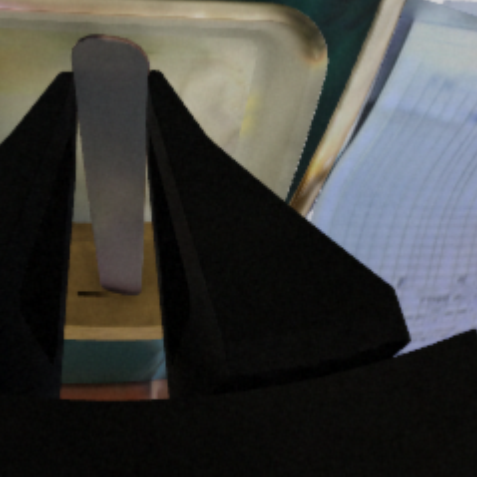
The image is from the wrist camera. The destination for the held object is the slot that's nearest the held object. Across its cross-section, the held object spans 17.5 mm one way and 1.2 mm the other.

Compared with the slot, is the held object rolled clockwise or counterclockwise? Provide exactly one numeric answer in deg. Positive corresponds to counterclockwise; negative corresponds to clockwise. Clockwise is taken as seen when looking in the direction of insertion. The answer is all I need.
-12

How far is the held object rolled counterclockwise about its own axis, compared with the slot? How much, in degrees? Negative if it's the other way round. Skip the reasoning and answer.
-12

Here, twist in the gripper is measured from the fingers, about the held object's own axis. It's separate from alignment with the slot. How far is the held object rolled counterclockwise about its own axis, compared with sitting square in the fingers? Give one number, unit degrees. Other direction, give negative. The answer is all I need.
-13

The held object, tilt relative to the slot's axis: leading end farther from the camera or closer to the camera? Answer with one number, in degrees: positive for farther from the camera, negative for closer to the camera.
-4

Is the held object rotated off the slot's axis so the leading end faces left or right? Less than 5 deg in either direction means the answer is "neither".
neither
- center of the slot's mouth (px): (98, 294)
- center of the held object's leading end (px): (121, 293)
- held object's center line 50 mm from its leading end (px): (118, 247)
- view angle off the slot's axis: 17 deg
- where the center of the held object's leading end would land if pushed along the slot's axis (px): (121, 293)
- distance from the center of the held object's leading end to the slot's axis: 9.8 mm
